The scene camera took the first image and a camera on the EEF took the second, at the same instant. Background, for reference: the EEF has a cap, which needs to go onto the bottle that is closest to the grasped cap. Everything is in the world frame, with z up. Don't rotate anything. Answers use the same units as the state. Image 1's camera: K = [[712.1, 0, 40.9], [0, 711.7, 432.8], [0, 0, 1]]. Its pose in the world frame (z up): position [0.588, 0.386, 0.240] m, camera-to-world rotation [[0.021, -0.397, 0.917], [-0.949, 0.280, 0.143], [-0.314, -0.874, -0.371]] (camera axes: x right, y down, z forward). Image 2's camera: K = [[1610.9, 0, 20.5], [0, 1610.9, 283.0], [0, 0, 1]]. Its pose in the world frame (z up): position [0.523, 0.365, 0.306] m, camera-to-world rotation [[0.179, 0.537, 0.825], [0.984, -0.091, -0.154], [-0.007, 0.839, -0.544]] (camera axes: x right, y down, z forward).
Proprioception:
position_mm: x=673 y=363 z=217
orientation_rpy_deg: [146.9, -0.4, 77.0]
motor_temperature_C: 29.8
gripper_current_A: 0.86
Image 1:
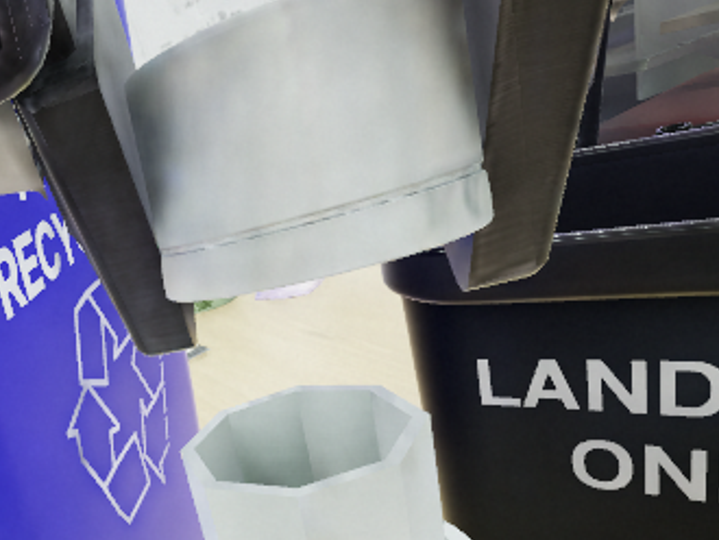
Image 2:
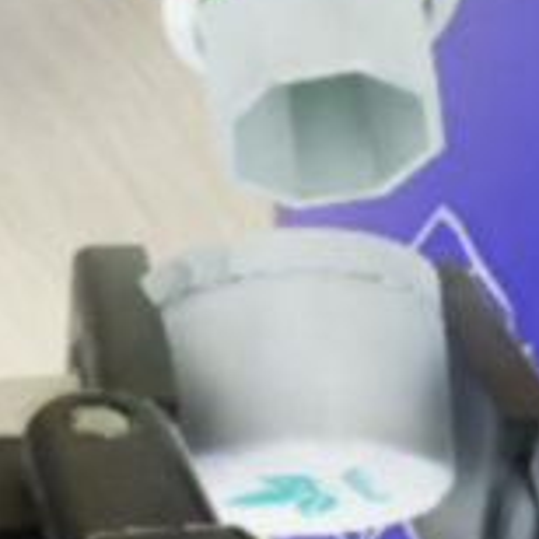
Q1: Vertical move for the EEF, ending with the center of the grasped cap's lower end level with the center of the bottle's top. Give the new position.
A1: x=673 y=363 z=201
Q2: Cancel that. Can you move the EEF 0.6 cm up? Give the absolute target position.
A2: x=673 y=363 z=223
